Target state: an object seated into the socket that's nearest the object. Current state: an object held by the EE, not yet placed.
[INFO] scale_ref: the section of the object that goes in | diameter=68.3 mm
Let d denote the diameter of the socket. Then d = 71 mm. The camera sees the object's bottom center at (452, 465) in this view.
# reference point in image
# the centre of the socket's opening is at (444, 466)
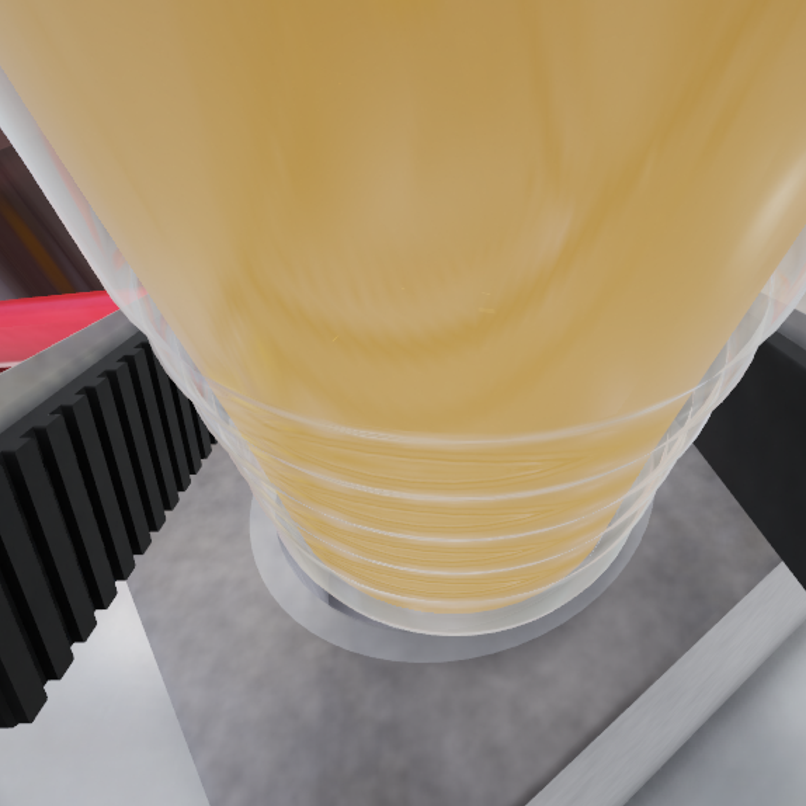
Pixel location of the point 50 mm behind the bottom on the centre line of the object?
(454, 231)
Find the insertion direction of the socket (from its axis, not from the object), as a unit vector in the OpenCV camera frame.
[0.18, 0.71, 0.68]
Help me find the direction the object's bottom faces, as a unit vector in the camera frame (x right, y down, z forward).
[0.00, 0.62, 0.78]
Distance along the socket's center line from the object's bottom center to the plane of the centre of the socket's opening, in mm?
9 mm
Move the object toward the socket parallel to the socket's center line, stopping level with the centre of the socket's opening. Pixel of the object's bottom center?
(460, 496)
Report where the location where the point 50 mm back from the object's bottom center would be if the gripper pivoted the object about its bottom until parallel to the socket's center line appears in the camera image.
(386, 209)
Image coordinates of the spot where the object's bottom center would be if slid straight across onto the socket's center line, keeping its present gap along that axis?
(435, 436)
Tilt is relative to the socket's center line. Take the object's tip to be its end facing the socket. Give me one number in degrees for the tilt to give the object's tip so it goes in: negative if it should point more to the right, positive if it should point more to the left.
-8°
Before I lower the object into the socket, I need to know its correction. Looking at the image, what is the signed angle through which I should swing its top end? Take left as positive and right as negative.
8°
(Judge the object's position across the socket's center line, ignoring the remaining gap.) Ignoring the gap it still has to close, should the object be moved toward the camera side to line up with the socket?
No
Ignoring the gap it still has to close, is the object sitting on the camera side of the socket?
Yes
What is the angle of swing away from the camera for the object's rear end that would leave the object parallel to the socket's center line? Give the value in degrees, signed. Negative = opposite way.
9
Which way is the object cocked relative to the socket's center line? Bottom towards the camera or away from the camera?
away
